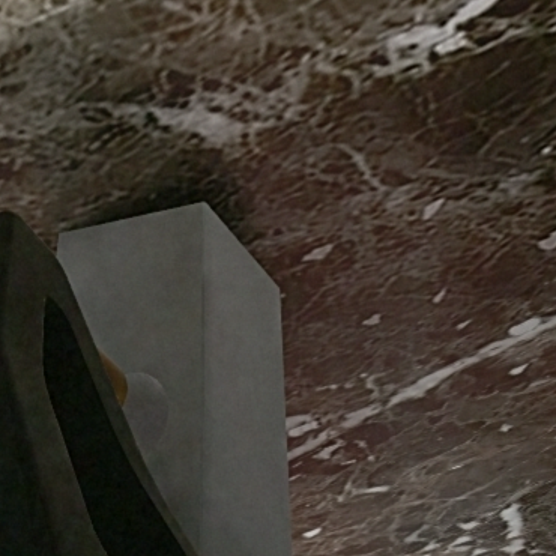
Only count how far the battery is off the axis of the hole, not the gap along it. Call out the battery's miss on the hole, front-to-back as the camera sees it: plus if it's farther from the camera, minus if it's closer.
-4.2 mm
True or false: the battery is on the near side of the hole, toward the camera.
True
